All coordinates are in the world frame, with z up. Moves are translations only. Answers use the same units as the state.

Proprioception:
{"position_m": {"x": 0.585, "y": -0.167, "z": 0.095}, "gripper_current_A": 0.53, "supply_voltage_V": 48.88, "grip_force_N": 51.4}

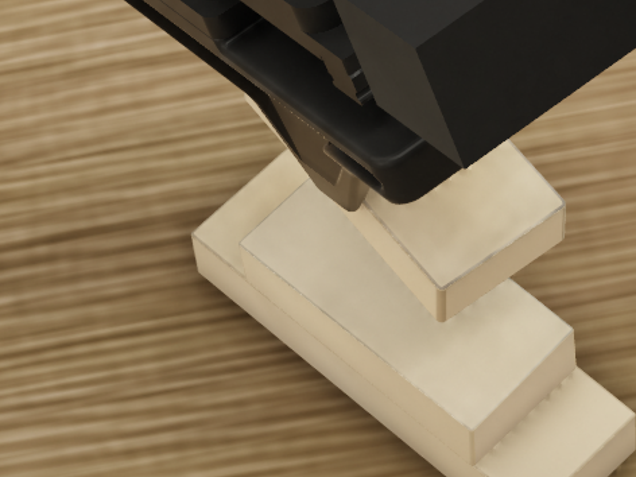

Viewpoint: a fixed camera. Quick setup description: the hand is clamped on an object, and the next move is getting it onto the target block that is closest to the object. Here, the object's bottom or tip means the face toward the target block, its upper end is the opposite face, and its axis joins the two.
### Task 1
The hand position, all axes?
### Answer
{"x": 0.585, "y": -0.167, "z": 0.095}
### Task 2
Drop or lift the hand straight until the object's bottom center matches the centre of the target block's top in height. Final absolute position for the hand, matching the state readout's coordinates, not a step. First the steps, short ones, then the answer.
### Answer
Now at {"x": 0.585, "y": -0.167, "z": 0.095}
Move by {"x": 0.000, "y": 0.000, "z": -0.025}
x: 0.585 + 0.000 = 0.585
y: -0.167 + 0.000 = -0.167
z: 0.095 - 0.025 = 0.070
=> {"x": 0.585, "y": -0.167, "z": 0.070}
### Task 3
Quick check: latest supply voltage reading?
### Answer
48.88 V
